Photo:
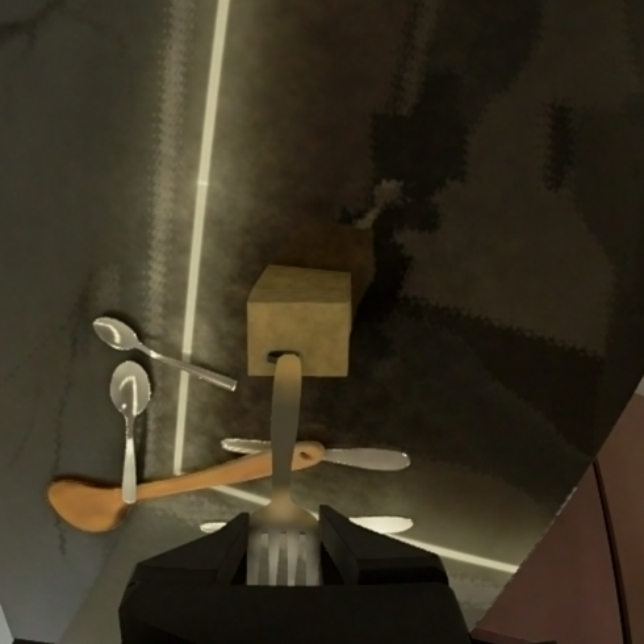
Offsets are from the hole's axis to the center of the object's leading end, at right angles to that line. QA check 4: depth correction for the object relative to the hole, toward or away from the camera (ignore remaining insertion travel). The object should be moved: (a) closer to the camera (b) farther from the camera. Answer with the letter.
b

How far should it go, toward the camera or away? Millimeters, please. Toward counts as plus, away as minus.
-3.2 mm

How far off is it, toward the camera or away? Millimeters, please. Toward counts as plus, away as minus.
+3.2 mm

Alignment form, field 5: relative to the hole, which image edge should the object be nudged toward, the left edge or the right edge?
Left edge

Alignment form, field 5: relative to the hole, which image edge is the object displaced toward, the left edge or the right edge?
Right edge

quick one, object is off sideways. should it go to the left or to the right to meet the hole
to the left

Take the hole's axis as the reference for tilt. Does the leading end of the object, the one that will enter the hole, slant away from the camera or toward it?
toward

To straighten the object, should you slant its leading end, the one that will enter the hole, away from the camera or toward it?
away

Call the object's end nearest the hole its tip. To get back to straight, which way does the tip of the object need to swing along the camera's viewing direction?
Away from the camera
